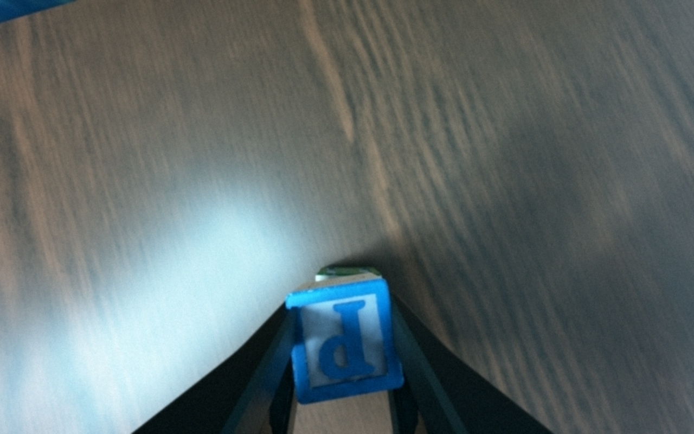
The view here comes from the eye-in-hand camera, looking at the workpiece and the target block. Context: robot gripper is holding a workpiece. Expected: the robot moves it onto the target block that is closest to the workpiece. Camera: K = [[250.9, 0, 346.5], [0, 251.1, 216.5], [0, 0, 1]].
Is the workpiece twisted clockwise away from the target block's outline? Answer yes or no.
No

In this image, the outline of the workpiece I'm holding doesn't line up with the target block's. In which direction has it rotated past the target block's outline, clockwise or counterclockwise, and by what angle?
Counterclockwise, 9°.

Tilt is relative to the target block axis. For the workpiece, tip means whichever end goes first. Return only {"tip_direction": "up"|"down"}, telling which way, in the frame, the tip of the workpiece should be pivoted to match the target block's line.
{"tip_direction": "up"}

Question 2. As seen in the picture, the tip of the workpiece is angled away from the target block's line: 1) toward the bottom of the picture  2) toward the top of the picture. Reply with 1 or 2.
1

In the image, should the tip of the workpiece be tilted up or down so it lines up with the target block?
up

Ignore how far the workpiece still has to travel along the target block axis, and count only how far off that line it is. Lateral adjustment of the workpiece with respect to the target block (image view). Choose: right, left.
Right
